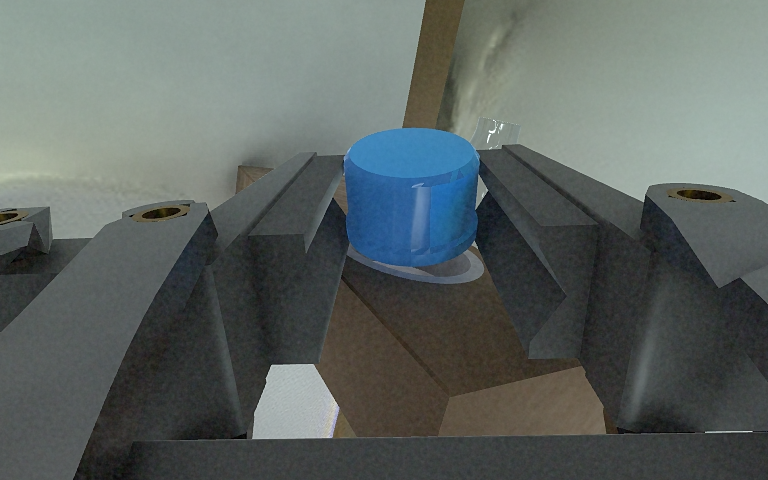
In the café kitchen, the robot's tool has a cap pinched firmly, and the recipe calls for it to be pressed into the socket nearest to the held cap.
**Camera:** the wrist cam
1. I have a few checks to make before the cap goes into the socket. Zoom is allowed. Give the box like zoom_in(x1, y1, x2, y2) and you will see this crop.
zoom_in(290, 150, 580, 440)
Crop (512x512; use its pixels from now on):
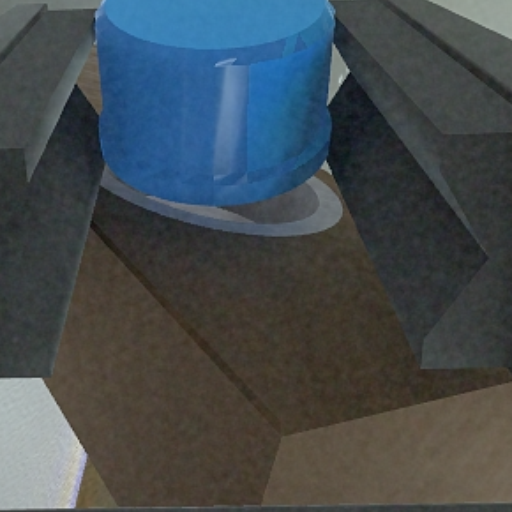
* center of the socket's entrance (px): [209, 174]
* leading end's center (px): [213, 135]
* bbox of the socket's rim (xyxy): [99, 134, 319, 223]
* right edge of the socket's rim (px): [319, 200]
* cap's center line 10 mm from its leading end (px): [213, 74]
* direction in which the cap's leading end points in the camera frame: [0.04, 0.82, 0.57]
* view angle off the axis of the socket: 71.2°
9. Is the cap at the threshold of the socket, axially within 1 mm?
no
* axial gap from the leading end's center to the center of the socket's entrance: 11.0 mm
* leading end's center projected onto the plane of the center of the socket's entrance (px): [197, 205]
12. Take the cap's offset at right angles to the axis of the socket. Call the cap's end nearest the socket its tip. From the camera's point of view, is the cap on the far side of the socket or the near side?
The near side
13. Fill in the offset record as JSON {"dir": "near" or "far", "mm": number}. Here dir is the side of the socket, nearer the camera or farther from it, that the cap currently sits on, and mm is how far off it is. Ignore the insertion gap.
{"dir": "near", "mm": 15.0}
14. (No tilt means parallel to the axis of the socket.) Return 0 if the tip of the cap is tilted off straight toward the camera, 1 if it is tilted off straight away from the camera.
1
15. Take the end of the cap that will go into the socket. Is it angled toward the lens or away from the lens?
Away from the lens
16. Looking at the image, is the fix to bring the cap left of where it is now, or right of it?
The fix is to bring it right.
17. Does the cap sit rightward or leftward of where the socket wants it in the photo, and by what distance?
Leftward, 0.7 mm
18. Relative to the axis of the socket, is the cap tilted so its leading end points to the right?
yes
